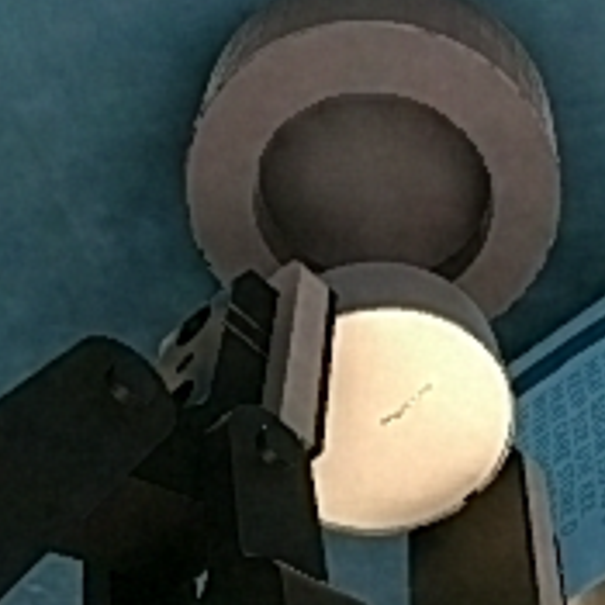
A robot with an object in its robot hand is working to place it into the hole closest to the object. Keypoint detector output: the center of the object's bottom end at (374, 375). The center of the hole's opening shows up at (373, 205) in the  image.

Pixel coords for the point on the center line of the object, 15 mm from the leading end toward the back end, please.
(383, 427)
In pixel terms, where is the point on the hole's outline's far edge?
(365, 305)
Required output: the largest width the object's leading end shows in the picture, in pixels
252 px
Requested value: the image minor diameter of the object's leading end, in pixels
217 px
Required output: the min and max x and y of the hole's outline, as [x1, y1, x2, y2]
[252, 91, 493, 306]
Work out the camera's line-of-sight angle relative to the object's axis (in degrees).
30°
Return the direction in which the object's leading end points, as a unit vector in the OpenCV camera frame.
[-0.16, -0.52, 0.84]
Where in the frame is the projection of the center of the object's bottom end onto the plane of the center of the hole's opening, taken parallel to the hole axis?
(382, 264)
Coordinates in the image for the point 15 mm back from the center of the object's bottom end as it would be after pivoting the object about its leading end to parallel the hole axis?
(369, 438)
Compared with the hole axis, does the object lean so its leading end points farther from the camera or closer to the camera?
Farther
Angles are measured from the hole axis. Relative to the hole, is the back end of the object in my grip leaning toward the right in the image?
Yes
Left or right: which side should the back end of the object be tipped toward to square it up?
Left
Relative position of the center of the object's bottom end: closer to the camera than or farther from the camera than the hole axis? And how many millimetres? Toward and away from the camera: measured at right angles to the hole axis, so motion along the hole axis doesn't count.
Farther, 11.3 mm
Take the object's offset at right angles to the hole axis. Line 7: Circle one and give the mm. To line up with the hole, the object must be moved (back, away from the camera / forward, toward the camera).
Forward, toward the camera, 11.3 mm
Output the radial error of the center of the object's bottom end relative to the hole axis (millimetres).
11.5 mm
